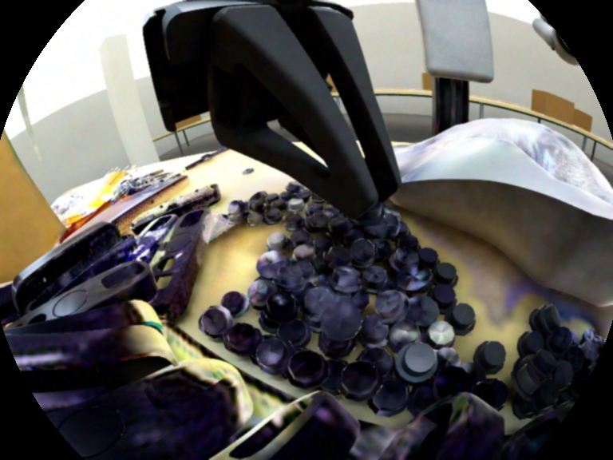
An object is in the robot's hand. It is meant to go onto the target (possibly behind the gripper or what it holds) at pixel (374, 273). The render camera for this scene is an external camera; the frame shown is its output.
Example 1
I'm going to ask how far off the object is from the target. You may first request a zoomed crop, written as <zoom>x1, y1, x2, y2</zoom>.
<zoom>310, 190, 430, 310</zoom>
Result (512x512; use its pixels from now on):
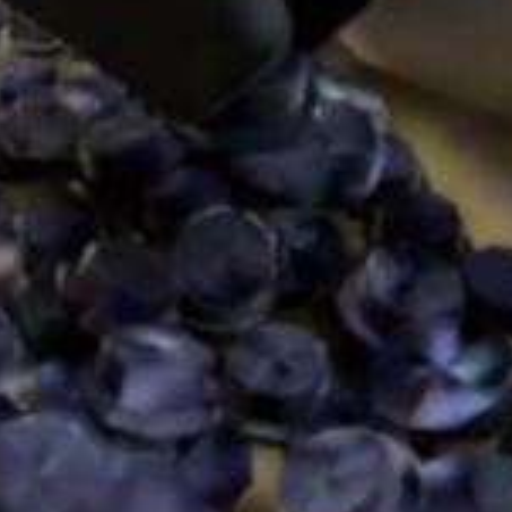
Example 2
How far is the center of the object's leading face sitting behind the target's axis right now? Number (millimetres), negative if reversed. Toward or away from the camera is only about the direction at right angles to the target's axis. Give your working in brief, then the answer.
Bottom at (241, 103), target at (276, 357)
Gap along the axis ≈ 21.9 mm
Pushed straight on, it lands at (239, 290)
Its miss has a component of 64.9 px away from the viewer
Scale that way ≈ 7.63 px/mm
Offset = 64.9 / 7.63 = 8.5 mm
Answer: 8.5
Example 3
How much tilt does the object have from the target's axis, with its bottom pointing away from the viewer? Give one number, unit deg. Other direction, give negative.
5
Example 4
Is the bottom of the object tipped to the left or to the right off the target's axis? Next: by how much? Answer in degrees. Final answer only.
Left, 6°
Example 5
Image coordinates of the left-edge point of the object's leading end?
(164, 95)
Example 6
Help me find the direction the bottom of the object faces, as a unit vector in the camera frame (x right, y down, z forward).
[0.08, 0.74, 0.67]
